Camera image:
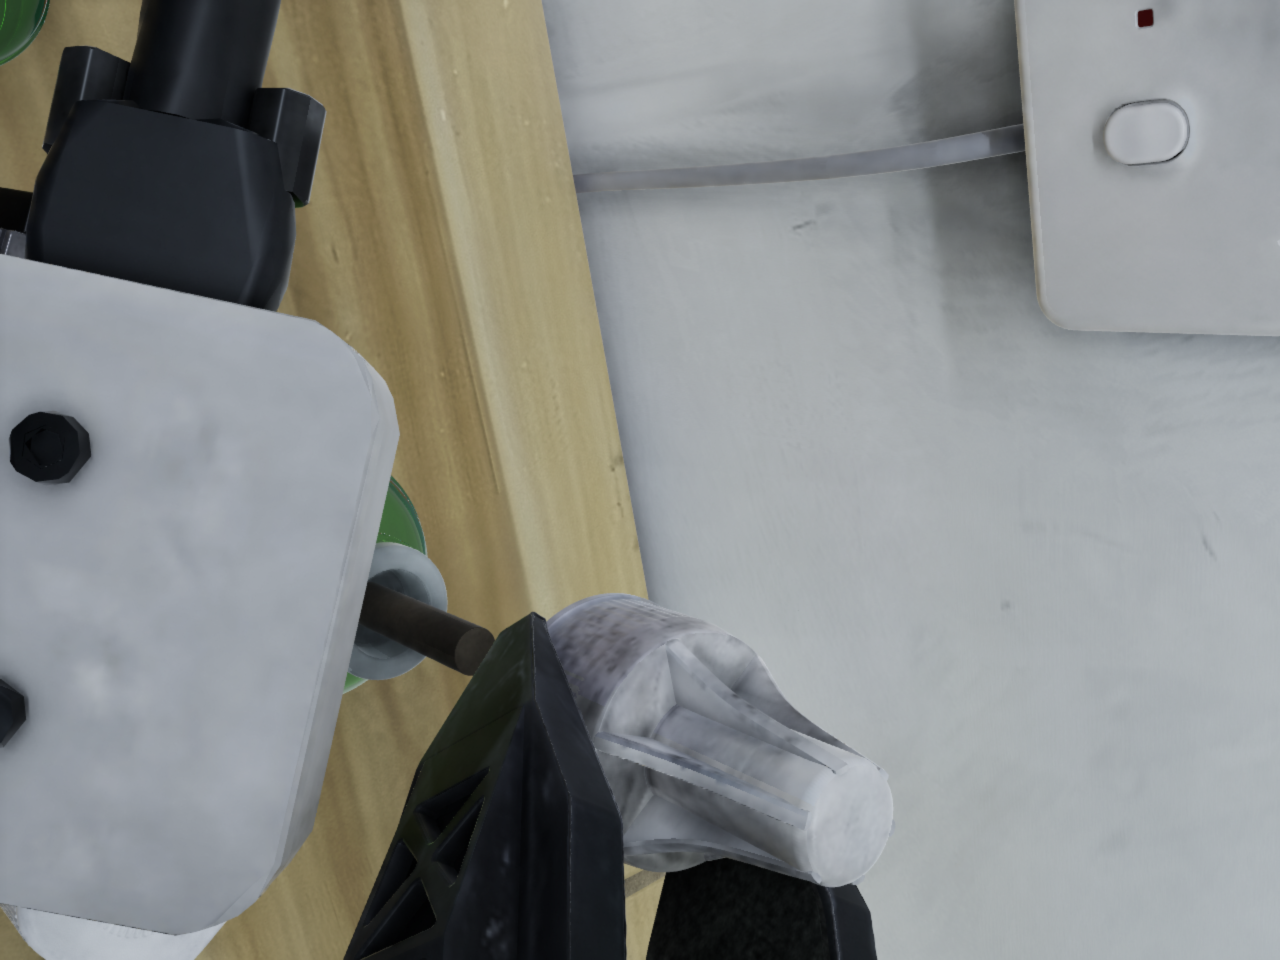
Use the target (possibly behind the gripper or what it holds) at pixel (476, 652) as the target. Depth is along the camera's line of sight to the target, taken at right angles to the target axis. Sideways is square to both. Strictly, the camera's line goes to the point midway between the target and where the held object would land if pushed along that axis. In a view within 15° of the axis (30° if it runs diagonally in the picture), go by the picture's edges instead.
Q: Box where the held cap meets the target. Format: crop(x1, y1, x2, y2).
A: crop(290, 410, 840, 960)
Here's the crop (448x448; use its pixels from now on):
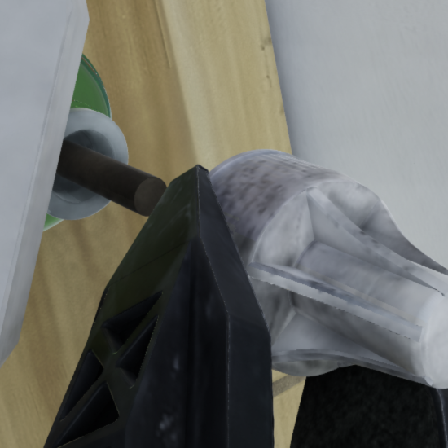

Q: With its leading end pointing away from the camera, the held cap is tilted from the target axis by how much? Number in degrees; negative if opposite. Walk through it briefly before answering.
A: Leading end at (253,244)
30 mm back along its center line: (393,309)
If it were straight, that would be at (411,317)
The difference has a component of 18.4 px toward the camera
At about 4.97 px/mm, that's 18.4 / 4.97 = 3.7 mm
Its back end leans asin(3.7 / 30) = 7° that way, so its leading end points away from the camera
=> 7

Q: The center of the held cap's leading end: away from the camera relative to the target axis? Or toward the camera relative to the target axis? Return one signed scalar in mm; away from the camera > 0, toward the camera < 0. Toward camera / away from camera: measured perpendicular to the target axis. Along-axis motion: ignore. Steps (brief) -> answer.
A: Leading end at (253,244), target at (151,197)
Gap along the axis ≈ 31.5 mm
Pushed straight on, it lands at (132,189)
Its miss has a component of 20.8 px toward the camera
Scale that way ≈ 4.68 px/mm
Offset = 20.8 / 4.68 = 4.4 mm
=> -4.4
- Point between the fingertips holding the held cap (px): (259,222)
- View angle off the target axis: 38°
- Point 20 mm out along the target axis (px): (224,231)
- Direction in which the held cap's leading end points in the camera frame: [-0.58, -0.10, 0.81]
